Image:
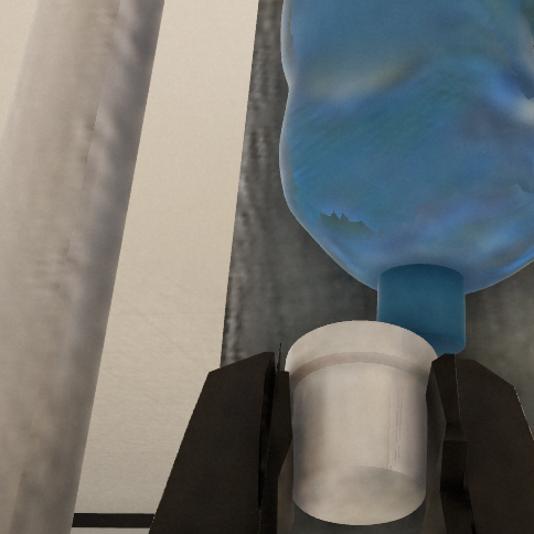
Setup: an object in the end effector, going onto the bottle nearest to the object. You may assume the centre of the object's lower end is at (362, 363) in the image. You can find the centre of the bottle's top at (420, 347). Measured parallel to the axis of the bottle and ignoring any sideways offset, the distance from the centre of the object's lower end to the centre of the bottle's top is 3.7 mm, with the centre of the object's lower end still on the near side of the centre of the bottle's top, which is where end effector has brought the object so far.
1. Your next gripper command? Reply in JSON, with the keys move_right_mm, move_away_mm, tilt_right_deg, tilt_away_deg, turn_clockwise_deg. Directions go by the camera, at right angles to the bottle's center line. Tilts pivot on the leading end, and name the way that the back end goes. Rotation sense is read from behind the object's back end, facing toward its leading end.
{"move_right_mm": 9.8, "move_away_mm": 2.0, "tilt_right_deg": -1, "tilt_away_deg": 17, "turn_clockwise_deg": 0}
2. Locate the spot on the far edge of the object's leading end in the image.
(364, 402)
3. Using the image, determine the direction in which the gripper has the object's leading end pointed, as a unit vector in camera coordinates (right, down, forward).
[-0.01, -0.72, 0.69]
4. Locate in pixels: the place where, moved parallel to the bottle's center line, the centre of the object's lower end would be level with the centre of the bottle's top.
(363, 342)
